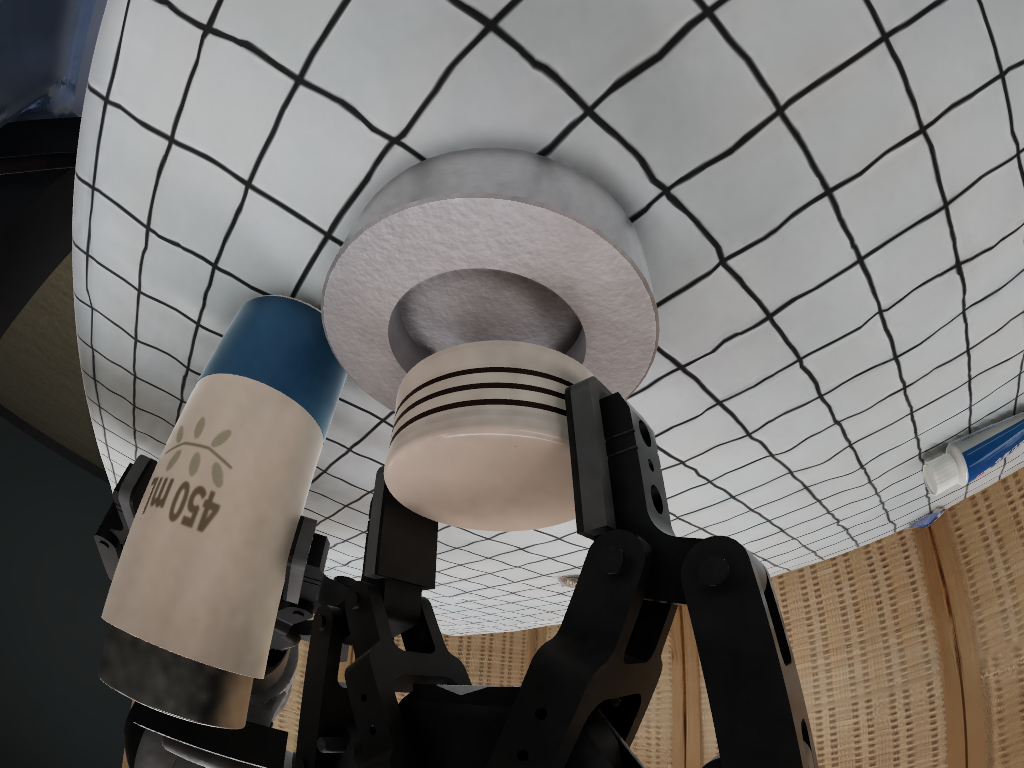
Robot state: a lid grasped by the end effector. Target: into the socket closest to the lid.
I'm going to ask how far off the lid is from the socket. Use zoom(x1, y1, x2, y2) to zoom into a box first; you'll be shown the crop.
zoom(240, 130, 710, 600)
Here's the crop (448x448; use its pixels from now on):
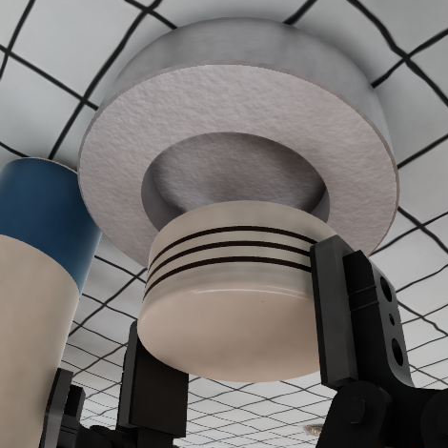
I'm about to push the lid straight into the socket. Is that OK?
Not yet. Swing the lid's back end 4° to the left, pivoting on its leading end. Shift the lid 7.2 mm to the left. Then push it straight in.
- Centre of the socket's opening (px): (234, 208)
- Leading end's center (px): (248, 269)
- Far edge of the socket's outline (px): (229, 264)
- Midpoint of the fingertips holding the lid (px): (239, 300)
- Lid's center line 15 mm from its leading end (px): (247, 310)
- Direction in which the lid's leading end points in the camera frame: [0.00, -0.78, 0.62]
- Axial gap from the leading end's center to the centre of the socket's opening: 25.2 mm
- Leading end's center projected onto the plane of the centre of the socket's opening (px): (254, 211)
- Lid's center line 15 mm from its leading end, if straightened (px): (244, 309)
